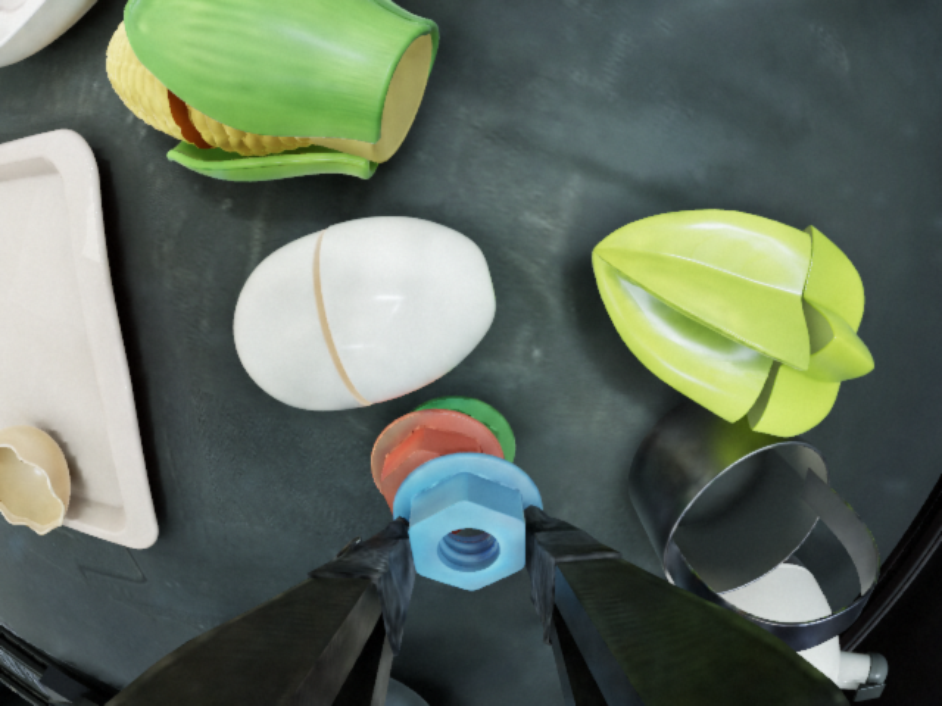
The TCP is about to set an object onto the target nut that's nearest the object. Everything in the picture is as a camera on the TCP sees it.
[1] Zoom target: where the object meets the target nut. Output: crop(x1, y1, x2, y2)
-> crop(320, 330, 620, 630)
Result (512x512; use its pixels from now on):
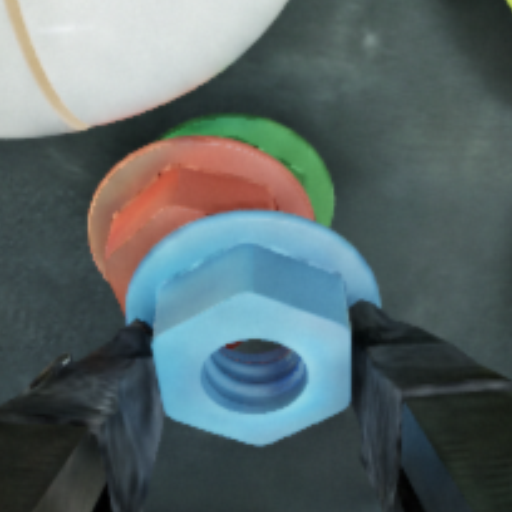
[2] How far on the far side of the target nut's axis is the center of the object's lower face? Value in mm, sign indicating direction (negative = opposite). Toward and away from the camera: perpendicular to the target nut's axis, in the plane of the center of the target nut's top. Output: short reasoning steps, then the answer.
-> Leading end at (253, 312), target nut at (199, 286)
Gap along the axis ≈ 2.6 mm
Pushed straight on, it lands at (252, 300)
Its miss has a component of 12.2 px to the far side
Scale that way ≈ 5.58 px/mm
Offset = 12.2 / 5.58 = 2.2 mm
Answer: 2.2
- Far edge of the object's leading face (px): (249, 399)
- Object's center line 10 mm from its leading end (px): (254, 361)
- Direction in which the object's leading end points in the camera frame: [-0.02, -0.33, 0.94]
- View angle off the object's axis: 39°
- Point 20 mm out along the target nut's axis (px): (192, 390)
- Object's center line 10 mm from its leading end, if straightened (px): (254, 362)
